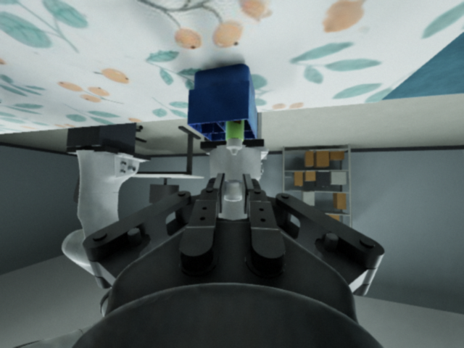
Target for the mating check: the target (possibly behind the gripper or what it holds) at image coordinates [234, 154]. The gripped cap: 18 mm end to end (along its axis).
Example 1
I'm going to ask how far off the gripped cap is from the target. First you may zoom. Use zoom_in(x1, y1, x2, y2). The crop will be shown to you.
zoom_in(170, 120, 270, 220)
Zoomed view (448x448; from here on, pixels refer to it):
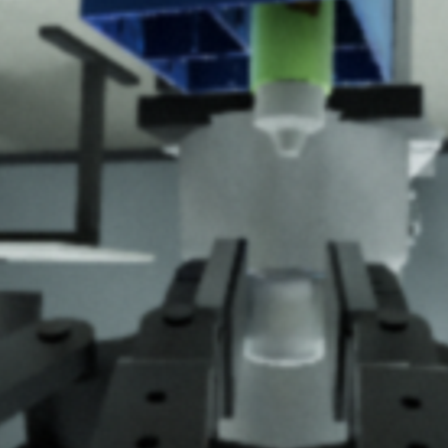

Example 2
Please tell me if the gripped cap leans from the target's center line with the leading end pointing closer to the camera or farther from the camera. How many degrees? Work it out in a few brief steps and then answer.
If it were straight, the gripped cap would be seen about 89° from end-on
It's seen about 98° from end-on
Its back end leans 98 - 89 = 9° farther from the camera, so its leading end points closer to the camera
Answer: closer, 9°

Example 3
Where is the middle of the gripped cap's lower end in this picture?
[285, 272]

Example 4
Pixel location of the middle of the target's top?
[288, 153]

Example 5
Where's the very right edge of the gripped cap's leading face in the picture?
[326, 273]

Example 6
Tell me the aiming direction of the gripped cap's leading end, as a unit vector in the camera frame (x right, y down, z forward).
[0.02, -1.00, -0.09]

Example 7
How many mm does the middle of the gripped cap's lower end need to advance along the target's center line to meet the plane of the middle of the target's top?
25.5 mm

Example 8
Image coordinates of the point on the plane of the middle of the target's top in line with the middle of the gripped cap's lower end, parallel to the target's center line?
[288, 156]

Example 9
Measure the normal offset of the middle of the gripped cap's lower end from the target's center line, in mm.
3.9 mm
